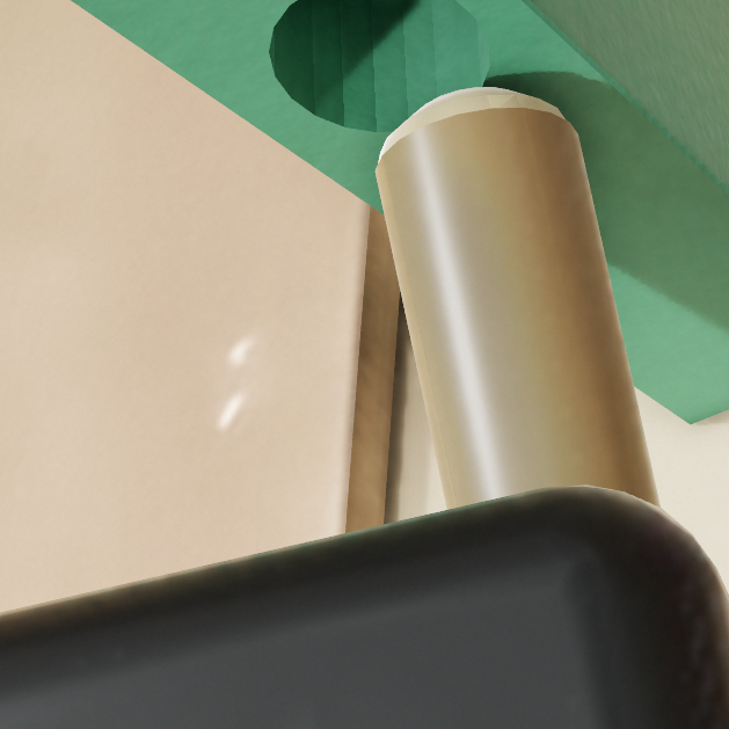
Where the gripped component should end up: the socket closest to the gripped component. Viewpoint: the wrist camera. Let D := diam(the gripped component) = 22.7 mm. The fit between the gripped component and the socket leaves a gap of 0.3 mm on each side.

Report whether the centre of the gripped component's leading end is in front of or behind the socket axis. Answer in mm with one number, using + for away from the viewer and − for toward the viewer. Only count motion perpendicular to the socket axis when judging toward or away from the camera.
5.0
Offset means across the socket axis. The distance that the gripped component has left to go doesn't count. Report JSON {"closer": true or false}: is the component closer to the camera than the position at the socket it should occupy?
{"closer": false}
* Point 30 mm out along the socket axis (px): (392, 300)
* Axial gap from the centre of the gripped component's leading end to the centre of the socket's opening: 3.0 mm
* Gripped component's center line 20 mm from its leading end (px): (504, 284)
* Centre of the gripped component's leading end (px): (467, 112)
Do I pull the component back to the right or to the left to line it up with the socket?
left
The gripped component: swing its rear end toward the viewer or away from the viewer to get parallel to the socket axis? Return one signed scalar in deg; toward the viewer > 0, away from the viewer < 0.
13
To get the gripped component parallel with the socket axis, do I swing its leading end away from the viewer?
Yes
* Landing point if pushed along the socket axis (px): (465, 90)
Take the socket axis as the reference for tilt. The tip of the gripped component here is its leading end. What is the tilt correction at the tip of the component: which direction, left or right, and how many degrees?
Right, 9°
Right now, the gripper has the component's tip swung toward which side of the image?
Left
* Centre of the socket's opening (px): (381, 59)
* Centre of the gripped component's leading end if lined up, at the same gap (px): (382, 82)
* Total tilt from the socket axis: 15 deg
